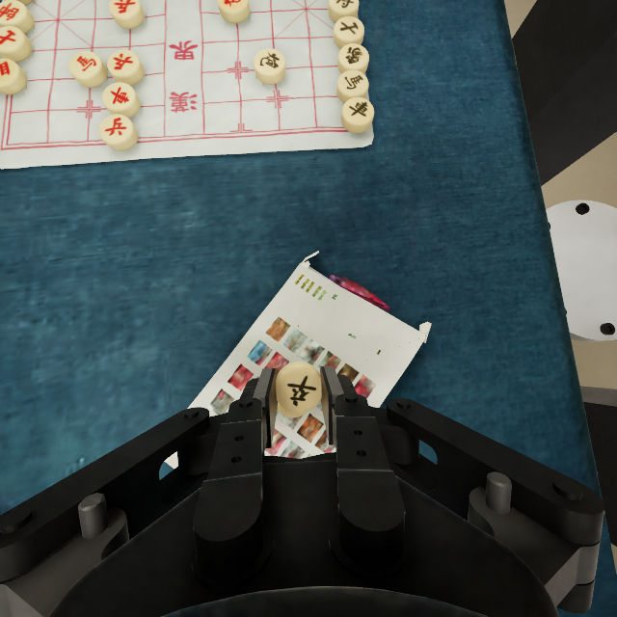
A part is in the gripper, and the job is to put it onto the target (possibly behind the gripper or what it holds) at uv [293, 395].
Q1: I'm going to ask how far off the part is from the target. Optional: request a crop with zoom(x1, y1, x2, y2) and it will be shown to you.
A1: zoom(260, 320, 380, 440)
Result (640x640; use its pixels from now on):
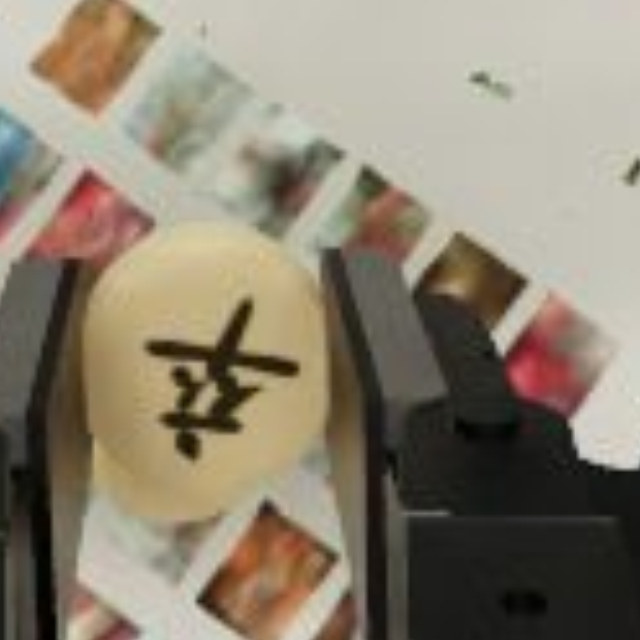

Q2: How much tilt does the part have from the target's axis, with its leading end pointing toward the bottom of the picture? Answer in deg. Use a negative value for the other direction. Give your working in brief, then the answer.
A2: Leading end at [205, 338]
10 mm back along its center line: [206, 378]
If it were straight, that would be at [204, 346]
The difference has a component of 32.5 px toward the bottom of the picture
At about 10.81 px/mm, that's 32.5 / 10.81 = 3.0 mm
Its back end leans asin(3.0 / 10) = 17° that way, so its leading end points toward the top of the picture
Answer: -17

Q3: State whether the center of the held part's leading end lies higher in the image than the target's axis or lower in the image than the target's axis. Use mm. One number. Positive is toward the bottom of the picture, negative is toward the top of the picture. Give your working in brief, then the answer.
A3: Leading end at [205, 338], target at [176, 404]
Gap along the axis ≈ 15.3 mm
Pushed straight on, it lands at [207, 328]
Its miss has a component of 76.4 px toward the top of the picture
Scale that way ≈ 9.33 px/mm
Offset = 76.4 / 9.33 = 8.2 mm
Answer: -8.2

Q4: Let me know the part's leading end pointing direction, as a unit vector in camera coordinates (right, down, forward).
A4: [-0.04, -0.13, 0.99]

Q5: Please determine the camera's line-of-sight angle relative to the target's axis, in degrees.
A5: 7

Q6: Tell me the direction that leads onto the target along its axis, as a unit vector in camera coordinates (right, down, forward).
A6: [-0.02, 0.17, 0.99]

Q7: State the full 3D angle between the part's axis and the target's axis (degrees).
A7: 18

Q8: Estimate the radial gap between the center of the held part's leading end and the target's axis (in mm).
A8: 8.9
